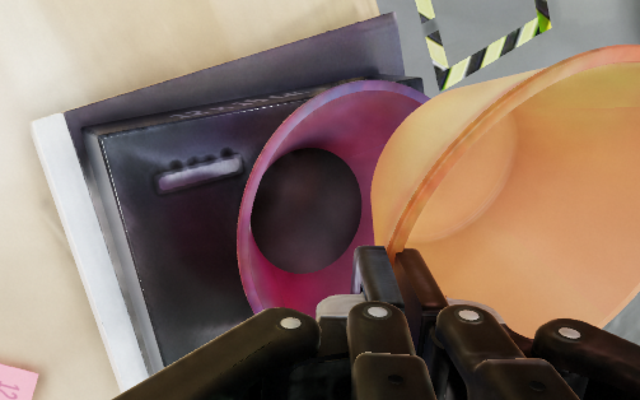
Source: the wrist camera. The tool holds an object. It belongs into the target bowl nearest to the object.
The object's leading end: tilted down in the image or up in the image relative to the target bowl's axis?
up
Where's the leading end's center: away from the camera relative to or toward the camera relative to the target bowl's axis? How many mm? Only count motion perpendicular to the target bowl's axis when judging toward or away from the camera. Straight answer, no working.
away, 7 mm
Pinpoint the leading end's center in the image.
(443,168)
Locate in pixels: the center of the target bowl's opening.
(371,231)
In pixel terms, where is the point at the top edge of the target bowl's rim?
(399,94)
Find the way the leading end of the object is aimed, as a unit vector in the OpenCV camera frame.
[-0.36, -0.53, 0.76]
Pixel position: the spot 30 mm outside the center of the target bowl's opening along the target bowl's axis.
(419,244)
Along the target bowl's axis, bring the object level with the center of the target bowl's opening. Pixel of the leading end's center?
(399,164)
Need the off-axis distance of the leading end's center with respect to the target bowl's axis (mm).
30 mm
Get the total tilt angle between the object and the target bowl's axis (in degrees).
20.9 deg
